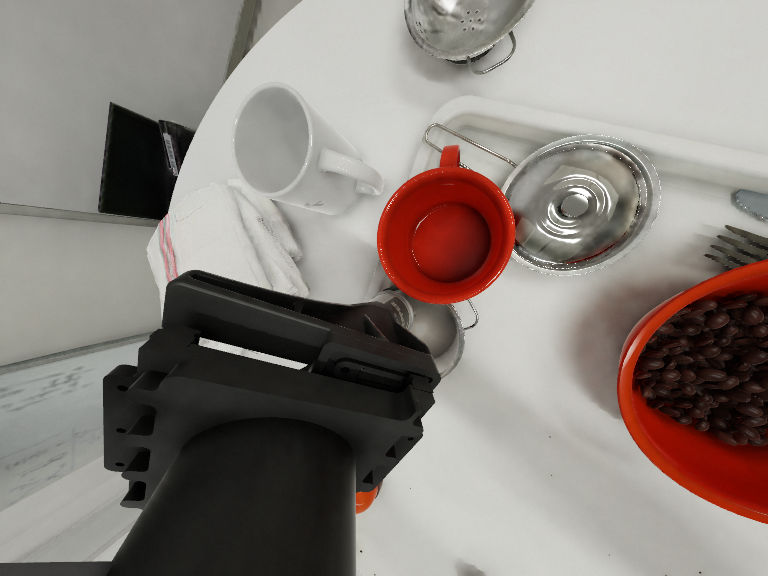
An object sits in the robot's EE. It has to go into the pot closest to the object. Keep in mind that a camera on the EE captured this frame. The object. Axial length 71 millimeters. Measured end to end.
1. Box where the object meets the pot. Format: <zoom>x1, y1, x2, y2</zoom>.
<zoom>260, 130, 520, 390</zoom>
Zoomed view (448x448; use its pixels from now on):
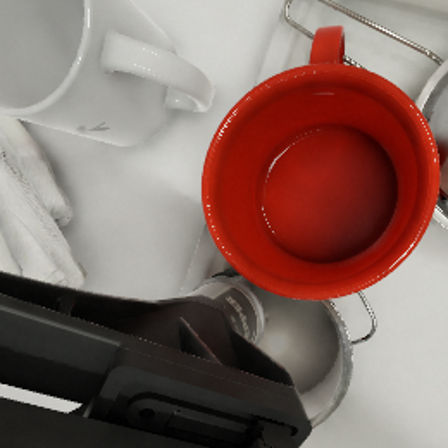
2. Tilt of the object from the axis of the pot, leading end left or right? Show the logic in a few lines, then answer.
Leading end at (225, 317)
10 mm back along its center line: (217, 322)
If it were straight, that would be at (219, 322)
The difference has a component of 1.6 px left
At about 1.83 px/mm, that's 1.6 / 1.83 = 0.9 mm
Its tail end leans asin(0.9 / 10) = 5° that way, so its leading end points right
=> Right
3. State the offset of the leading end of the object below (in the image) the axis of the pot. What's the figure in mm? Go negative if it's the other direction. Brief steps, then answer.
Leading end at (225, 317), pot at (257, 353)
Gap along the axis ≈ 4.9 mm
Pushed straight in, it lands at (228, 315)
Its miss has a component of 35.2 px up in the image
Scale that way ≈ 1.75 px/mm
Offset = 35.2 / 1.75 = 20.1 mm
=> -20.1
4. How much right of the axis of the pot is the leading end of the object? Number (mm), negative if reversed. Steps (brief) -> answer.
Leading end at (225, 317), pot at (257, 353)
Gap along the axis ≈ 4.9 mm
Pushed straight in, it lands at (228, 315)
Its miss has a component of 30.0 px left
Scale that way ≈ 1.76 px/mm
Offset = 30.0 / 1.76 = 17.0 mm
=> -17.0
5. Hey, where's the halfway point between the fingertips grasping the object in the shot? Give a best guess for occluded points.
(188, 337)
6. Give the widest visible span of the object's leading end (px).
85 px
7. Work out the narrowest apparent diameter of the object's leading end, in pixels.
74 px
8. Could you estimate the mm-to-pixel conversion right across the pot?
1.8
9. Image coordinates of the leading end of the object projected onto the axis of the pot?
(255, 356)
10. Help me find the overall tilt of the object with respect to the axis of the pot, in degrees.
6 degrees
